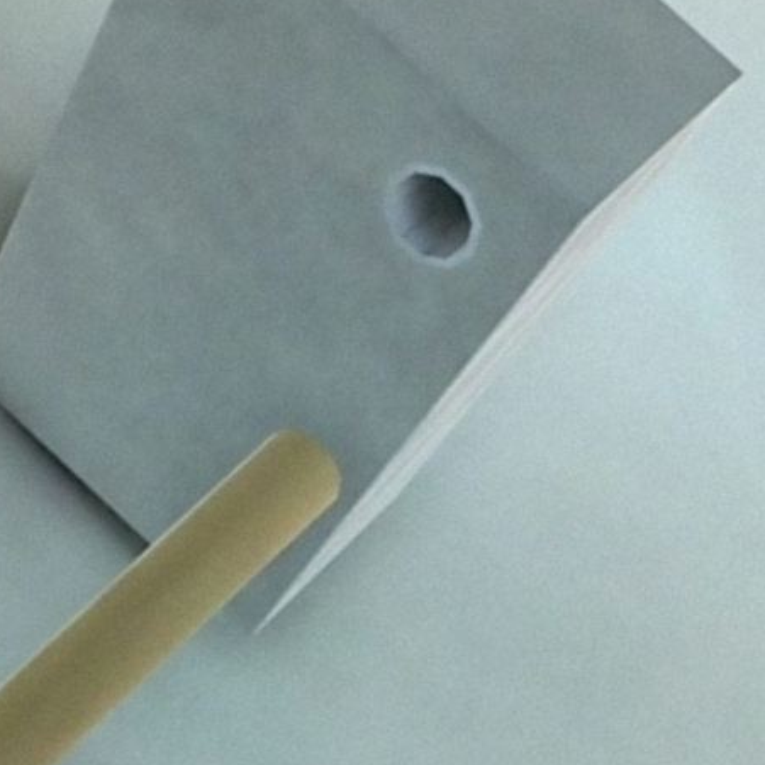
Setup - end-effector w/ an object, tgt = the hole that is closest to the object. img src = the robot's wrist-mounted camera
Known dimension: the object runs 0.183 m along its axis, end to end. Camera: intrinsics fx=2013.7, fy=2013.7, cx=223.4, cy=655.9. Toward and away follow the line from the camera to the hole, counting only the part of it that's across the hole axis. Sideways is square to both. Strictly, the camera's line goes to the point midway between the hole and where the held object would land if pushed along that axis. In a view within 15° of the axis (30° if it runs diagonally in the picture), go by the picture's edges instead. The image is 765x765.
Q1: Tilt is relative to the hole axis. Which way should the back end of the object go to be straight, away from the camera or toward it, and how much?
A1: Toward the camera, 3 degrees.
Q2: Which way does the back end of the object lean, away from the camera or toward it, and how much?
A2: Away from the camera, 3 degrees.
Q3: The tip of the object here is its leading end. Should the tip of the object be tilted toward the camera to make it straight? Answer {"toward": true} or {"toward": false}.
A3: {"toward": false}
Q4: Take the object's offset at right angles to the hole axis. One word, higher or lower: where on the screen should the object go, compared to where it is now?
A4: higher
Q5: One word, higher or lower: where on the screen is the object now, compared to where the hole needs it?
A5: lower
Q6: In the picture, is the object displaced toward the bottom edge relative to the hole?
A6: Yes
